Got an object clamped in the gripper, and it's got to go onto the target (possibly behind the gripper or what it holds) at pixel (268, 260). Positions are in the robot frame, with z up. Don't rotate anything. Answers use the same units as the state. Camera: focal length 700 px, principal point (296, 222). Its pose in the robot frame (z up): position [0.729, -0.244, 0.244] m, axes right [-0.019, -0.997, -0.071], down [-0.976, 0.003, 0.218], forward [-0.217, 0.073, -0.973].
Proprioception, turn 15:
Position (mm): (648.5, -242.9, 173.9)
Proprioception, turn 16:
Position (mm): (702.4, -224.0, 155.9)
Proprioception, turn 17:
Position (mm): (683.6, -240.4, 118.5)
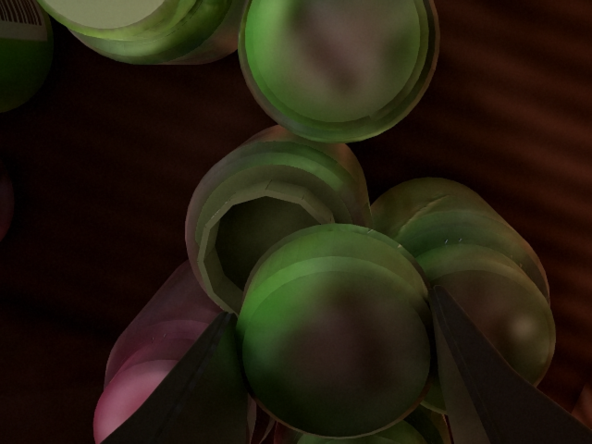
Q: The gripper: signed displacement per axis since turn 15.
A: (35.1, 2.5, -55.4)
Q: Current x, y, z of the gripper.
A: (683.6, -240.4, 118.5)
